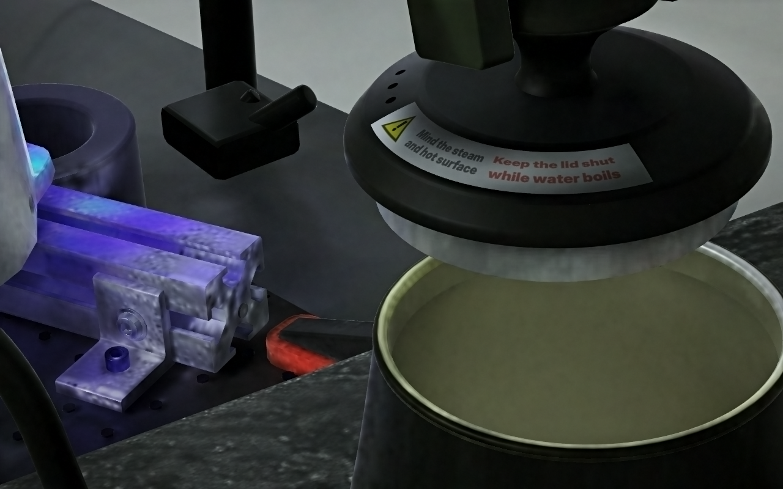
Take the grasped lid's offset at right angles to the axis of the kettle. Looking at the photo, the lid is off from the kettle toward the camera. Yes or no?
No
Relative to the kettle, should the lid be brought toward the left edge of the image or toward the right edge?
It should be brought toward the right edge.
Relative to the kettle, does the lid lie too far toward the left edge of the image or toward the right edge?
It lies too far toward the left edge.
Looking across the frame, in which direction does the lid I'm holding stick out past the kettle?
To the left.
